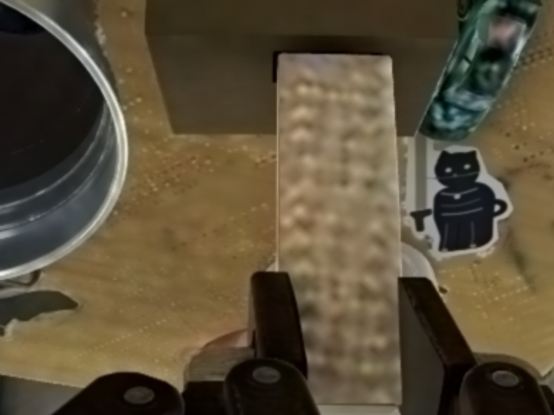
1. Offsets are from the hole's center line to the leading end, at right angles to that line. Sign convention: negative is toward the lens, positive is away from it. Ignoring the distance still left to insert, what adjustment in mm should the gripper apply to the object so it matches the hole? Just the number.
7

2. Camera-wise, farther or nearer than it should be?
Nearer

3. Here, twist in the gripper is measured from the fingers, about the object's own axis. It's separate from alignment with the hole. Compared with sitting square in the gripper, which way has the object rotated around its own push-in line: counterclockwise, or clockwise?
It has rotated counterclockwise, by 5 degrees.

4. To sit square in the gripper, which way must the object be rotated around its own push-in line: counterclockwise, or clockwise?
It must be rotated clockwise, by 5 degrees.

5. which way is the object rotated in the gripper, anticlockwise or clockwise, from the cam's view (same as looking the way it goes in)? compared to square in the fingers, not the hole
anticlockwise

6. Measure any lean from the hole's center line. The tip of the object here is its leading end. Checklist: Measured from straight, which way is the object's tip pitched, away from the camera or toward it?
The tip is pitched 4° away from the camera.

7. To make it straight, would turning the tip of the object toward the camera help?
Yes
